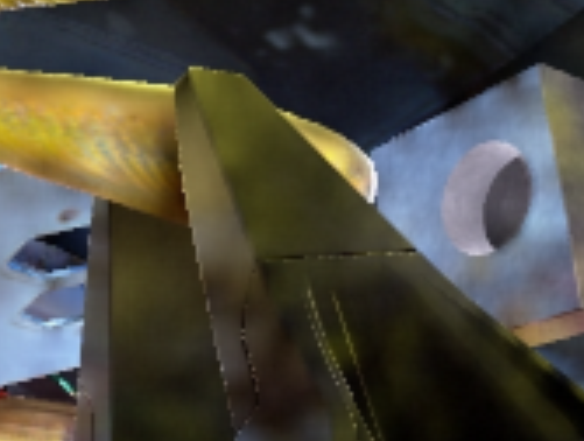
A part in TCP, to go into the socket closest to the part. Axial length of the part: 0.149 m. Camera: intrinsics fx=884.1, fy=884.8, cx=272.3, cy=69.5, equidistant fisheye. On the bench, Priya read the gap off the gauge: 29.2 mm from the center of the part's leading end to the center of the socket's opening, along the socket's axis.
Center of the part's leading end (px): [357, 190]
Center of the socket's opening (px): [484, 198]
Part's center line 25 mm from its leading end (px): [234, 166]
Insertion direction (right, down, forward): [0.81, 0.23, 0.54]
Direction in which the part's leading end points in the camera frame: [0.81, 0.22, 0.55]
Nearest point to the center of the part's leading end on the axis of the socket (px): [370, 173]

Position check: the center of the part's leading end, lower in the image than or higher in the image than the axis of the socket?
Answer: Lower

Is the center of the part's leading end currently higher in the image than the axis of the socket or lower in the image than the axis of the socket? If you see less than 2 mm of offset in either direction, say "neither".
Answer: Lower

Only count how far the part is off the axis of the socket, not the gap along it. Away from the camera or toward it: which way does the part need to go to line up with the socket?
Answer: toward

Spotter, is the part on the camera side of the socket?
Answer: No

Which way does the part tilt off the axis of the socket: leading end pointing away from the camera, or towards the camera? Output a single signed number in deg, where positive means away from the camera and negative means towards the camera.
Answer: 0.2
